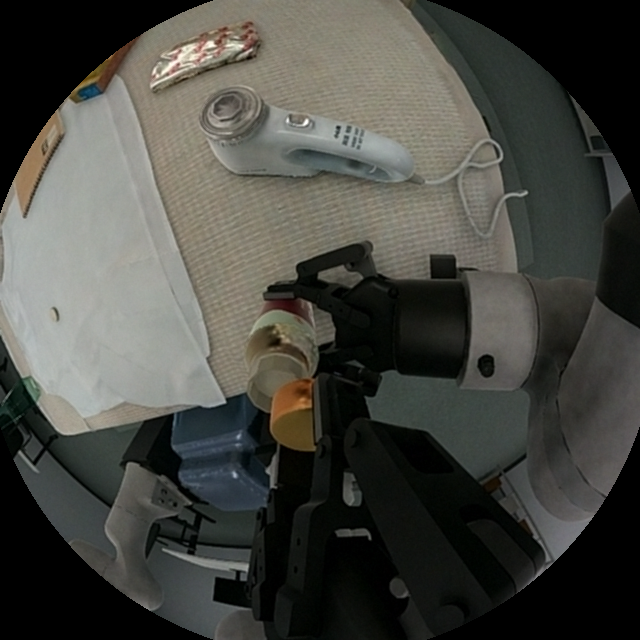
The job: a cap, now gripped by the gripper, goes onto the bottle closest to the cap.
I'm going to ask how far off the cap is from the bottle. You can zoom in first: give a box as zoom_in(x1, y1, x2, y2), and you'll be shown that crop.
zoom_in(220, 290, 400, 470)
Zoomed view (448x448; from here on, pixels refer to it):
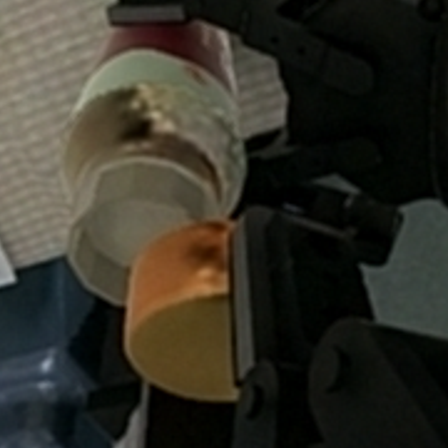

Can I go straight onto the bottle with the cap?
No. Swing the cap's back end 5° closer to the camera, pivoting on its leading end. Move the cap 18.4 mm left. Then guide it straight on.

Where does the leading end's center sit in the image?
(223, 287)

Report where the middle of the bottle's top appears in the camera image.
(141, 257)

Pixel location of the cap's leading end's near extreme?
(230, 218)

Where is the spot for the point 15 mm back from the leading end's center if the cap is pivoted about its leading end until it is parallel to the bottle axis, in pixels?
(226, 336)

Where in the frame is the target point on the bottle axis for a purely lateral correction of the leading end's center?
(139, 279)

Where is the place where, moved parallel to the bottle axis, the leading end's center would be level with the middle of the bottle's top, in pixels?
(221, 265)
